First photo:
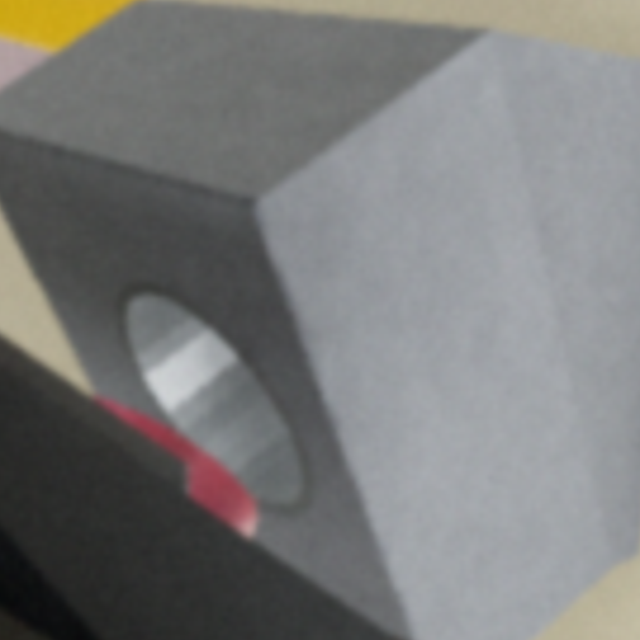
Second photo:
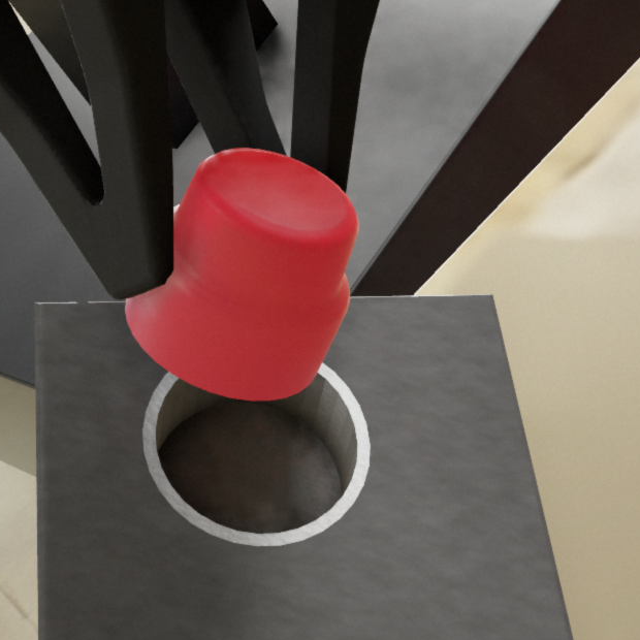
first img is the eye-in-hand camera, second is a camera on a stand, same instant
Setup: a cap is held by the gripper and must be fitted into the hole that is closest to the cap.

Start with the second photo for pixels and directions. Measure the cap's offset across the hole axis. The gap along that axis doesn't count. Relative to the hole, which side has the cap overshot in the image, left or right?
Left
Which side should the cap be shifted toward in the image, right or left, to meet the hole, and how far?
Right, 9.0 mm
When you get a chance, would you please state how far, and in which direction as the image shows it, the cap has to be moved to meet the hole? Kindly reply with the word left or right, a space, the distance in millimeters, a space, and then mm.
right 9.0 mm
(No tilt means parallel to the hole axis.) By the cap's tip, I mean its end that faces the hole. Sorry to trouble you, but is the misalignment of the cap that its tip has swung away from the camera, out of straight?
No
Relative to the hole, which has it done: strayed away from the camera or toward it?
away
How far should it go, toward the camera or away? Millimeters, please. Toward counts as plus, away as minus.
+8.0 mm
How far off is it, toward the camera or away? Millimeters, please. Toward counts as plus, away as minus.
-8.0 mm
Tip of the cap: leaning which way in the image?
Left
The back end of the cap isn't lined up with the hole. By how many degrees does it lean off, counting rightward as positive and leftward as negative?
+11°
